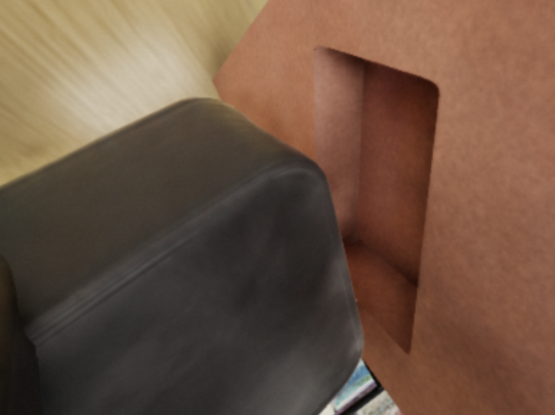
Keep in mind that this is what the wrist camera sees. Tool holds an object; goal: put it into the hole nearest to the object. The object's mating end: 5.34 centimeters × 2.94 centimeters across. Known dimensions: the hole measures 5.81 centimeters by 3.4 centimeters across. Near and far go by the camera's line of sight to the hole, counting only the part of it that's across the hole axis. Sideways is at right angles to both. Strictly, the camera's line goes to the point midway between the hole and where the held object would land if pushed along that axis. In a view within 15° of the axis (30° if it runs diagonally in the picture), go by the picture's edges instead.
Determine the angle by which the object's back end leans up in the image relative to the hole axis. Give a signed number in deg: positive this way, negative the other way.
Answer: -14
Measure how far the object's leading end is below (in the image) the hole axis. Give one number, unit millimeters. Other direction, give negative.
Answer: 0.5
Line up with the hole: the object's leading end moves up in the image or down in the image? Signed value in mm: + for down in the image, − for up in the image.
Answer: -0.5
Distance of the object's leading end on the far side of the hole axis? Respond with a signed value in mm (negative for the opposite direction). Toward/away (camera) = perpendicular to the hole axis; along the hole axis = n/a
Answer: -0.2
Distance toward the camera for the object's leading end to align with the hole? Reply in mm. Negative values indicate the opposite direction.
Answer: -0.2
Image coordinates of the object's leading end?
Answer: x=301, y=222
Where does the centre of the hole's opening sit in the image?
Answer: x=358, y=197
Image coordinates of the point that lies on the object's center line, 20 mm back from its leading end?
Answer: x=203, y=296
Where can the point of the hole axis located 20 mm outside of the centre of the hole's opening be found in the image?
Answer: x=269, y=232
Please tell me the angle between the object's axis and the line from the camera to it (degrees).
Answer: 72
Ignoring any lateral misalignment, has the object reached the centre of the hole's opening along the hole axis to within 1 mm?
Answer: No
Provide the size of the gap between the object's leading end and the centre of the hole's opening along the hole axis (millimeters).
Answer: 13.8
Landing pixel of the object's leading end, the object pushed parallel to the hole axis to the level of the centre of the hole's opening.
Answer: x=360, y=199
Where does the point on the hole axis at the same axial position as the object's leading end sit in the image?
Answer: x=300, y=220
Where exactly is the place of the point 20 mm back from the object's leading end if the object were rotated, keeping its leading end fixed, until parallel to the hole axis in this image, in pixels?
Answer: x=191, y=266
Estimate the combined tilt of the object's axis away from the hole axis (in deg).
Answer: 15
